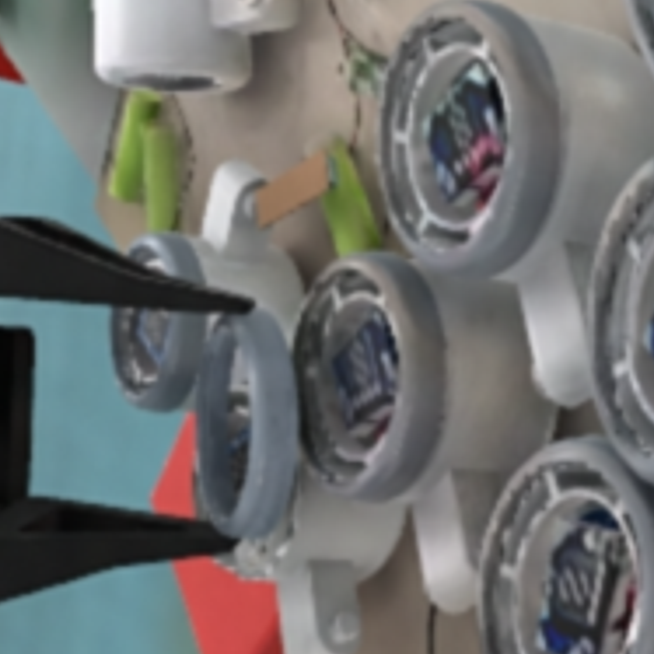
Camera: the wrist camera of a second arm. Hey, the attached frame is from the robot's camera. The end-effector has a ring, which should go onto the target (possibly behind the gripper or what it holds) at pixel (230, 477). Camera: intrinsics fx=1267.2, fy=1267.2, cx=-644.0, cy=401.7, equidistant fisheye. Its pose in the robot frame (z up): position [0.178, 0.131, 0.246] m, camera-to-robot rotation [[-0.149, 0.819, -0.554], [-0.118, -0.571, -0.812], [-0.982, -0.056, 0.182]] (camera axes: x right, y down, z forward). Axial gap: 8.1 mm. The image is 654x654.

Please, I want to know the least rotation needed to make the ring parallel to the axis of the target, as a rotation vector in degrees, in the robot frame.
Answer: [-11, 3, 0]
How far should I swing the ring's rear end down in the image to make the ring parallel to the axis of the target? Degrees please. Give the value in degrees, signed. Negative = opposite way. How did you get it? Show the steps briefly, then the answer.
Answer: Leading end at (260, 423)
10 mm back along its center line: (226, 424)
If it were straight, that would be at (229, 421)
The difference has a component of 2.2 px down in the image
At about 3.9 px/mm, that's 2.2 / 3.9 = 0.6 mm
Its rear end leans asin(0.6 / 10) = 3° that way, so its leading end points up in the image
Answer: -3
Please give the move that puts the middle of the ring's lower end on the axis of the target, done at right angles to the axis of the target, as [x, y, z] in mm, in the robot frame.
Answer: [-4.7, -32.9, 0.0]
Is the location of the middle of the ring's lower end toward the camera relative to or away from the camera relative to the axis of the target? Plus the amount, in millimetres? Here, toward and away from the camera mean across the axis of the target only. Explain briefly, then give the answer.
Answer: Leading end at (260, 423), target at (230, 477)
Gap along the axis ≈ 8.1 mm
Pushed straight on, it lands at (284, 425)
Its miss has a component of 51.1 px toward the camera
Scale that way ≈ 1.71 px/mm
Offset = 51.1 / 1.71 = 29.9 mm
Answer: 29.9 mm toward
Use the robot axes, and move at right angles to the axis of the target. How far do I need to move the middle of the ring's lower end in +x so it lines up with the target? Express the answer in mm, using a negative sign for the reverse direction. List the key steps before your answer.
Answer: Move down in the image ≈ 14.7 mm, along [0.83, -0.56, 0.00]
Move away from the camera ≈ 29.8 mm, along [-0.56, -0.83, 0.00]
x: 14.7 × 0.83 + 29.8 × -0.56 = -4.5 mm
Answer: -4.5
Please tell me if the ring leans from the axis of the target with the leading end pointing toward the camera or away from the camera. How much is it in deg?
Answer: 11° toward
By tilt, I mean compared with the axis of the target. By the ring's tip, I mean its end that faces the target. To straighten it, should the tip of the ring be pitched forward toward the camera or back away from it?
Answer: The tip should be pitched back away from the camera.
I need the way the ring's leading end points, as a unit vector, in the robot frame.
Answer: [0.06, 0.18, -0.98]
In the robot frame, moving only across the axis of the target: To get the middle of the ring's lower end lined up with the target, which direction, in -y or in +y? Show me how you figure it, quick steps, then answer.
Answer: Move down in the image ≈ 14.7 mm, along [0.83, -0.56, 0.00]
Move away from the camera ≈ 29.8 mm, along [-0.56, -0.83, 0.00]
y: 14.7 × -0.56 + 29.8 × -0.83 = -33.0 mm
Answer: -y
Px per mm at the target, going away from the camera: 1.6
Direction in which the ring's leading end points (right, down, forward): [0.93, 0.00, -0.36]
